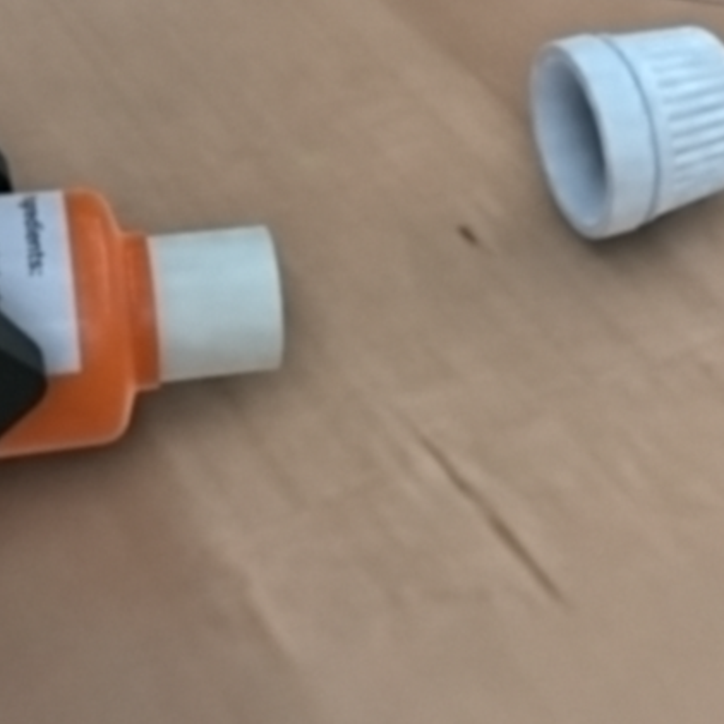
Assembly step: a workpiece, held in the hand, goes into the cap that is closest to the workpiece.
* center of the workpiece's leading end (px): [270, 296]
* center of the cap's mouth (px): [569, 141]
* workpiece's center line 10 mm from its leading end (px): [135, 311]
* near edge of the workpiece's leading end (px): [280, 295]
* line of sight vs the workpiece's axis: 83°
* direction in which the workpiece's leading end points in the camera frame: [0.94, -0.08, 0.32]
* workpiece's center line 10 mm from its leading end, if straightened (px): [139, 332]
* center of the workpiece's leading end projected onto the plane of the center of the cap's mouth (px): [609, 206]

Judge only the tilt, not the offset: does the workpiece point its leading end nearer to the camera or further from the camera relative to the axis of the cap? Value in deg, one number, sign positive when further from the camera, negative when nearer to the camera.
-3

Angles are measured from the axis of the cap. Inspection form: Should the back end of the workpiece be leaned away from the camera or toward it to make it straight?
The back end should be leaned 3° toward the camera.

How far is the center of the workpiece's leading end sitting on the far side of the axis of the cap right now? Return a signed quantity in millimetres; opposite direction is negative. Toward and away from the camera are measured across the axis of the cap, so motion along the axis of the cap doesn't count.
-5

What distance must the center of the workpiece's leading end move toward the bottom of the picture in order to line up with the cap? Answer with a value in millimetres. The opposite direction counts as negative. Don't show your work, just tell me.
-6

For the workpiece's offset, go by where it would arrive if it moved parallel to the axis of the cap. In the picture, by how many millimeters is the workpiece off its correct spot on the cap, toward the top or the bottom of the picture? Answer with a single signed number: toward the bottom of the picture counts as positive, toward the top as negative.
+6 mm

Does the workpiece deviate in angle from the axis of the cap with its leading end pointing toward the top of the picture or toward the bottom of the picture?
down

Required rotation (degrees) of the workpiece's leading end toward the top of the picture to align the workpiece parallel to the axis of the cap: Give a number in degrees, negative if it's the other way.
9
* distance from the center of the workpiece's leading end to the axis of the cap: 8 mm
